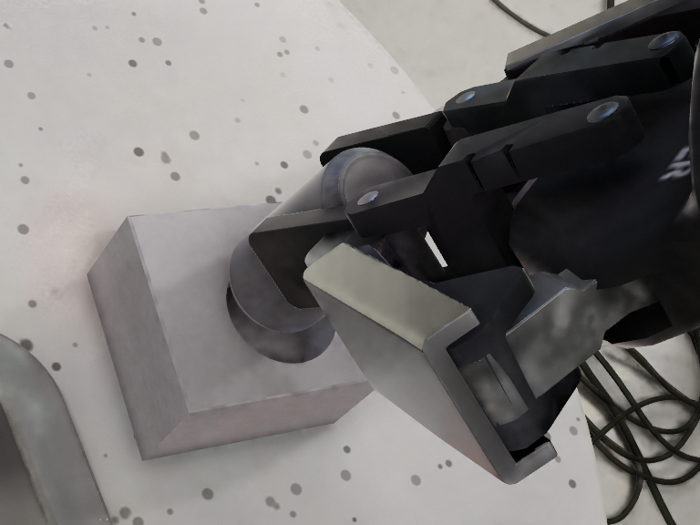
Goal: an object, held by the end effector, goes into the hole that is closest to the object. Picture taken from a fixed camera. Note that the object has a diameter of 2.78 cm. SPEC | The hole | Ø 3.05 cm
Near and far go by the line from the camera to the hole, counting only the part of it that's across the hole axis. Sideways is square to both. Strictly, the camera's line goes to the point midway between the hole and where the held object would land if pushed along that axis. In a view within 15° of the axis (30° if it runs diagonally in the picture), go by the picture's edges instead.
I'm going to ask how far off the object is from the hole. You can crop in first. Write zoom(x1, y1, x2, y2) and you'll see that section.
zoom(100, 210, 350, 460)
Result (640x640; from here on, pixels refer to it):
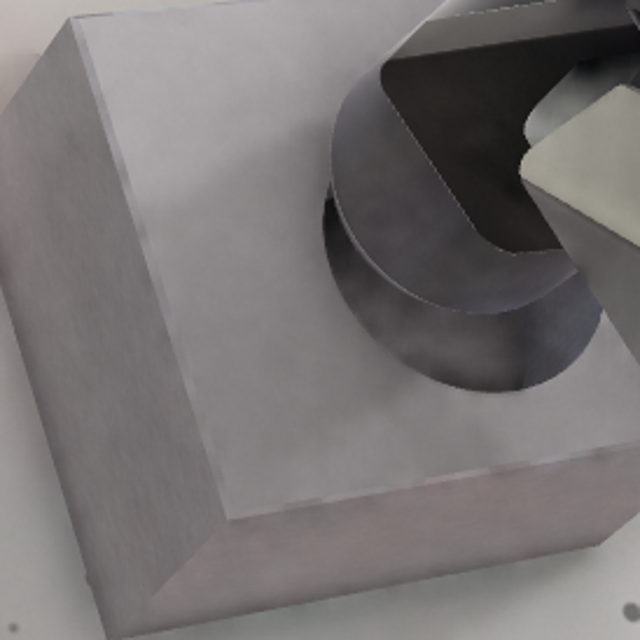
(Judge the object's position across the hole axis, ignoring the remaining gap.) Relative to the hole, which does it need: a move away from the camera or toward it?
toward
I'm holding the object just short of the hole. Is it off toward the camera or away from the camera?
It's off away from the camera.
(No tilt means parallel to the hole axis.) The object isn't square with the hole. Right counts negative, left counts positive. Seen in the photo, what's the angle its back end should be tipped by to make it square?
5.0°
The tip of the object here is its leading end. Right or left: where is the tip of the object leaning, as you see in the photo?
left
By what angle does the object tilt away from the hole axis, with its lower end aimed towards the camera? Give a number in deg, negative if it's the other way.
-1.8
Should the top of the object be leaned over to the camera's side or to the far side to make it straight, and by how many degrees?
To the far side, 1.8 degrees.
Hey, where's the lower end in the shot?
[441, 194]
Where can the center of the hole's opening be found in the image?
[466, 250]
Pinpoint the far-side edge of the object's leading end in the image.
[512, 121]
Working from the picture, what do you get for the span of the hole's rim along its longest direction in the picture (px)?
309 px
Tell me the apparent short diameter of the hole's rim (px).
248 px
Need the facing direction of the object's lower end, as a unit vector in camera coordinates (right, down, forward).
[-0.49, 0.37, 0.79]
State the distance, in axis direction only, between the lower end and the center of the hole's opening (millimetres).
3 mm
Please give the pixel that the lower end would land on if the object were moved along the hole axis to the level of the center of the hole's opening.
[429, 206]
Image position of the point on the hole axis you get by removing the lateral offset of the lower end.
[478, 238]
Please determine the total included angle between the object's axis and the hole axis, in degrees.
5.4 degrees
